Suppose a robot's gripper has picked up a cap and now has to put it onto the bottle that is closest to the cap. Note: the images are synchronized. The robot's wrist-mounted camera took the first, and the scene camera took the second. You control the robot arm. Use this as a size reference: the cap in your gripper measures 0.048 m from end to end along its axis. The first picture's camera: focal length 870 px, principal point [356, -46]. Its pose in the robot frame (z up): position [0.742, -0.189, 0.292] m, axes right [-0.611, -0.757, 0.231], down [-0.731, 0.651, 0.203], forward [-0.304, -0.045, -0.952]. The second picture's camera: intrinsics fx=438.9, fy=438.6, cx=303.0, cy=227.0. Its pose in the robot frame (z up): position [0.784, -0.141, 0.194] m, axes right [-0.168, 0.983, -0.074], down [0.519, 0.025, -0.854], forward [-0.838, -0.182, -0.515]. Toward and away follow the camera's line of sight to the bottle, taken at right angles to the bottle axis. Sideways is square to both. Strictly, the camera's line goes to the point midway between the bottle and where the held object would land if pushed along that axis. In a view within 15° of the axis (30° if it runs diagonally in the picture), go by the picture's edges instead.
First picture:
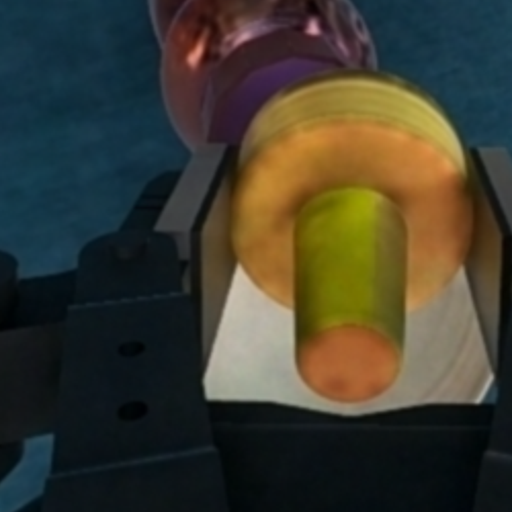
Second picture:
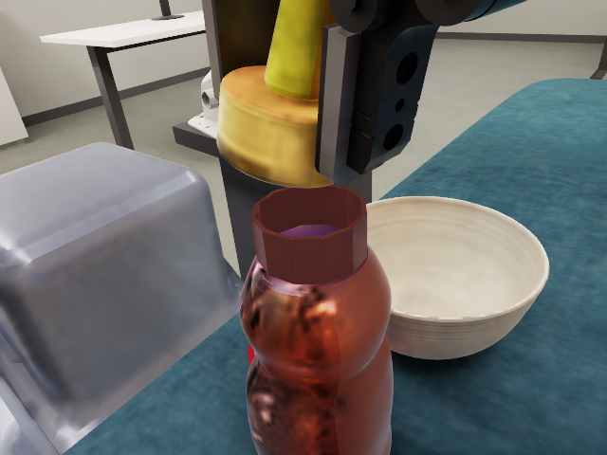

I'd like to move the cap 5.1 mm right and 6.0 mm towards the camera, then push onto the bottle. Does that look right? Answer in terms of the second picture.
Not yet. Swing the cap's rear end 14° left and 6° away from the camera, pivoting on its leading end. Then make that move, and push it straight on.
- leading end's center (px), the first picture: [351, 163]
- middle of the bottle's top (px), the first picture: [295, 135]
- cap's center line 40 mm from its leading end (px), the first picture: [349, 323]
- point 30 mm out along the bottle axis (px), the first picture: [324, 207]
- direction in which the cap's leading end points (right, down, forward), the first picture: [0.00, -0.34, 0.94]
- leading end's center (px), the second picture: [286, 153]
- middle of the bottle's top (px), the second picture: [308, 208]
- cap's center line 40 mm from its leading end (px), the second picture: [312, 5]
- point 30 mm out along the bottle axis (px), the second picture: [301, 109]
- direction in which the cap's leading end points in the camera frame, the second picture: [-0.18, 0.80, 0.58]
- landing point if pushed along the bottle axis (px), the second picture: [291, 200]
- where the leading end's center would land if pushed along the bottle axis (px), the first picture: [334, 130]
